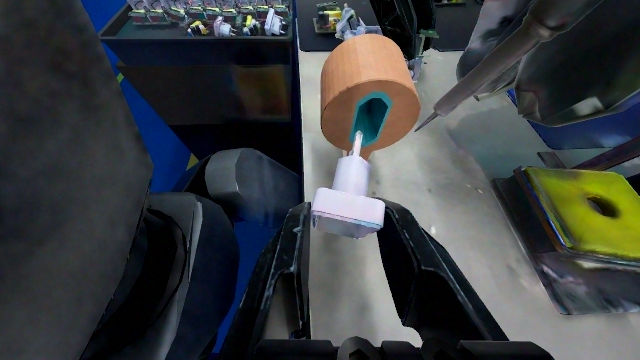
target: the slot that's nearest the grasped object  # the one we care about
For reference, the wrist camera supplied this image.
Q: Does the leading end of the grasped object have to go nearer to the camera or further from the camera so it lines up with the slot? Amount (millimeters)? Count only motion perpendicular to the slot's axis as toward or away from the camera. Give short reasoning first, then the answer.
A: Leading end at [355, 142], slot at [368, 123]
Gap along the axis ≈ 15.1 mm
Pushed straight in, it lands at [353, 122]
Its miss has a component of 4.4 px nearer to the camera
Scale that way ≈ 1.2 px/mm
Offset = 4.4 / 1.2 = 3.7 mm
So: 3.7 mm further
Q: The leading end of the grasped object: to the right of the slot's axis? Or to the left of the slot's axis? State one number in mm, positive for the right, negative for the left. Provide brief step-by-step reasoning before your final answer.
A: Leading end at [355, 142], slot at [368, 123]
Gap along the axis ≈ 15.1 mm
Pushed straight in, it lands at [353, 122]
Its miss has a component of 14.5 px to the left
Scale that way ≈ 1.73 px/mm
Offset = 14.5 / 1.73 = 8.4 mm
So: -8.4
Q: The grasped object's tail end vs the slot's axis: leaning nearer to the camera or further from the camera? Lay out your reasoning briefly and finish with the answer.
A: Leading end at [355, 142]
30 mm back along its center line: [346, 192]
If it were straight, that would be at [361, 190]
The difference has a component of 1.4 px further from the camera
At about 0.89 px/mm, that's 1.4 / 0.89 = 1.6 mm
Its tail end leans asin(1.6 / 30) = 3° that way, so its leading end points nearer to the camera
So: Further
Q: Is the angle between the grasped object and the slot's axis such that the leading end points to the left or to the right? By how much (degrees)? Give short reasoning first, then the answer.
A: Leading end at [355, 142]
30 mm back along its center line: [346, 192]
If it were straight, that would be at [361, 190]
The difference has a component of 14.8 px to the left
At about 2.06 px/mm, that's 14.8 / 2.06 = 7.2 mm
Its tail end leans asin(7.2 / 30) = 14° that way, so its leading end points to the right
So: 14° right
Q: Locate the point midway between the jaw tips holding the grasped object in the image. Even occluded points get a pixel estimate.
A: [340, 202]
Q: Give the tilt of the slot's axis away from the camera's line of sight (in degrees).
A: 46
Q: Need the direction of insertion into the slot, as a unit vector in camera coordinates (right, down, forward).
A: [0.00, -0.87, 0.49]
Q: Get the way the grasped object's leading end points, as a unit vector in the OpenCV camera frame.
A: [0.22, -0.90, 0.37]
